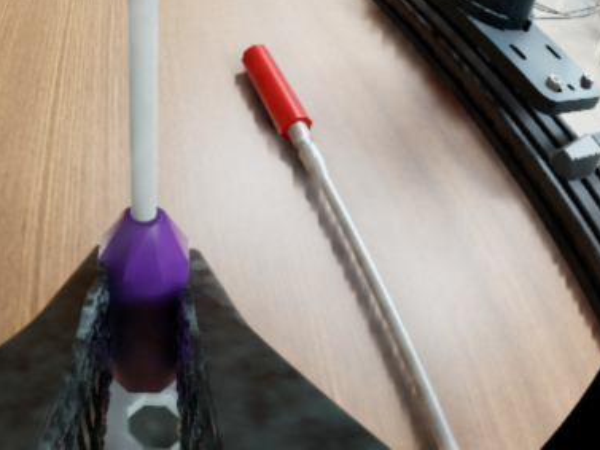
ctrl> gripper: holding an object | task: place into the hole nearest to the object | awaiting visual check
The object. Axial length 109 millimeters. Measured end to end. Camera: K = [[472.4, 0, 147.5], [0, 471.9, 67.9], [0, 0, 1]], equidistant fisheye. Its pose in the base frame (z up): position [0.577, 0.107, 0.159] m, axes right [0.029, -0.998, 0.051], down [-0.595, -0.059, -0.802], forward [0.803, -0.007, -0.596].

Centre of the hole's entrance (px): [157, 420]

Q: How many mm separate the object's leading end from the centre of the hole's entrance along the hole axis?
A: Unclear from nearly end-on: roughly 27 to 42 mm. A look from the side would settle it.
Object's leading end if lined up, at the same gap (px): [167, 395]
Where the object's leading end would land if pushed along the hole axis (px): [139, 399]
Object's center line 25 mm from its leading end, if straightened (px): [151, 330]

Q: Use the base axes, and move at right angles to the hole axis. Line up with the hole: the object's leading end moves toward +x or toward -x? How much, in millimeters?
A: -x, 6 mm

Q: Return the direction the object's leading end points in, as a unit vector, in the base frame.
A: [-0.26, -0.06, -0.96]

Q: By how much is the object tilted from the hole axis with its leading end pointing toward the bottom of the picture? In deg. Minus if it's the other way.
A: 15

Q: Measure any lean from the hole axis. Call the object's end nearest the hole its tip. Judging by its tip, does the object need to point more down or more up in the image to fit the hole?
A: up

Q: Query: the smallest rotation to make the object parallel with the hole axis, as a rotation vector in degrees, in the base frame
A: [3, -15, 0]

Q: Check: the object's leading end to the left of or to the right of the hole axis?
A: Left

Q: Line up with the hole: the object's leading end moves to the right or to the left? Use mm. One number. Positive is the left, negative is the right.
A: -5

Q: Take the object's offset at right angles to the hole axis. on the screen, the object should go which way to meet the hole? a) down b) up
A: a

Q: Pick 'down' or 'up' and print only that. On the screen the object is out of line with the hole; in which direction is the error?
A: up
